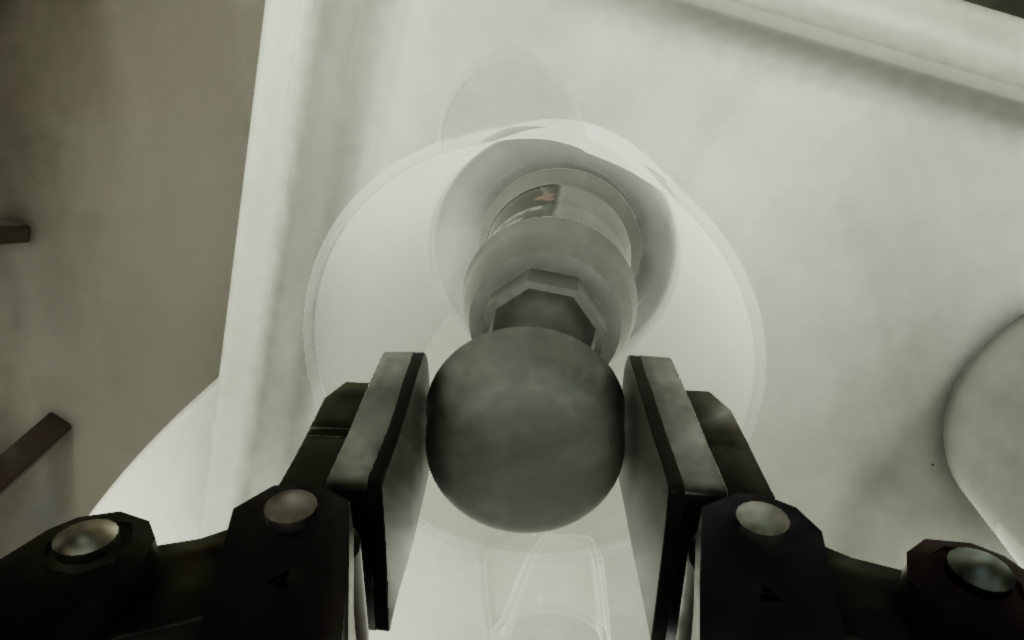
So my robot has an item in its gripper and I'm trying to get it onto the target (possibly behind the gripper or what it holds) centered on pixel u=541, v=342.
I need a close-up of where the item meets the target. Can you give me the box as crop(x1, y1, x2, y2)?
crop(340, 190, 720, 570)
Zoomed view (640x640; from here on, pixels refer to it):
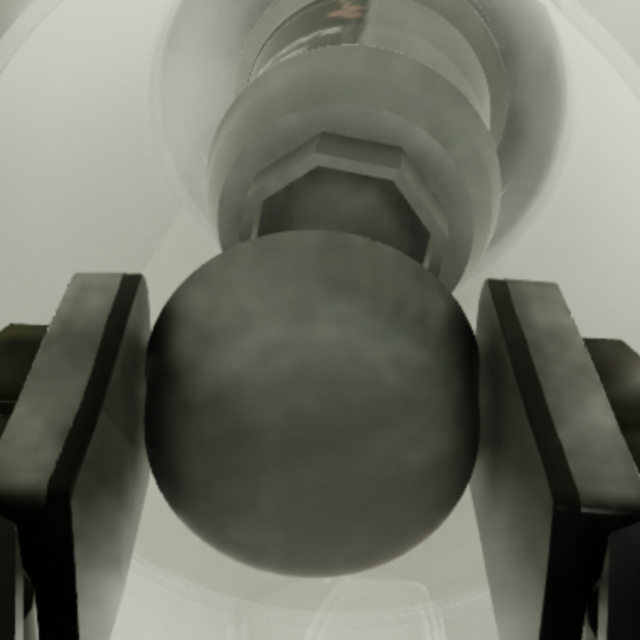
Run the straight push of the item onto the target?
No. Swing the item's tail end 5° to the left, pivoting on its leading end. Then slide it straight on.
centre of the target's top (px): (338, 256)
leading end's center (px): (312, 384)
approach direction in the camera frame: [0.11, -0.36, 0.93]
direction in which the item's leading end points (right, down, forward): [0.03, -0.40, 0.92]
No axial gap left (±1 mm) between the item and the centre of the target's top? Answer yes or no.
no
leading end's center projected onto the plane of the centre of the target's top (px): (337, 256)
